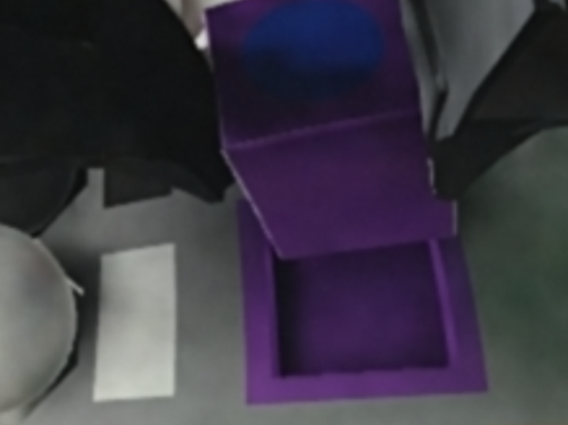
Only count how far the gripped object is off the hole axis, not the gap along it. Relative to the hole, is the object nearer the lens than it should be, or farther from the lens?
Farther
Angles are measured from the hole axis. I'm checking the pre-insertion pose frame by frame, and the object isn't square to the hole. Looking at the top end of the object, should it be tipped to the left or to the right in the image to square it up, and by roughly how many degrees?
To the right, about 5°
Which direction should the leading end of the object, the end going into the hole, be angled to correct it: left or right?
left
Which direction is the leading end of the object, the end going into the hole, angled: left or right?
right
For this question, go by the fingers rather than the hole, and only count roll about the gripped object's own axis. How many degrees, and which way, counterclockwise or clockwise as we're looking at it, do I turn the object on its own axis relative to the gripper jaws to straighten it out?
10 degrees clockwise
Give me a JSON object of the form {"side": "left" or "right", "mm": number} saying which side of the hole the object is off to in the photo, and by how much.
{"side": "right", "mm": 1.8}
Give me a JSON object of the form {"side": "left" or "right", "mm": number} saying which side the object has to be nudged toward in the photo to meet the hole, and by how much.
{"side": "left", "mm": 1.8}
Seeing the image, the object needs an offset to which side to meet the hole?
The left
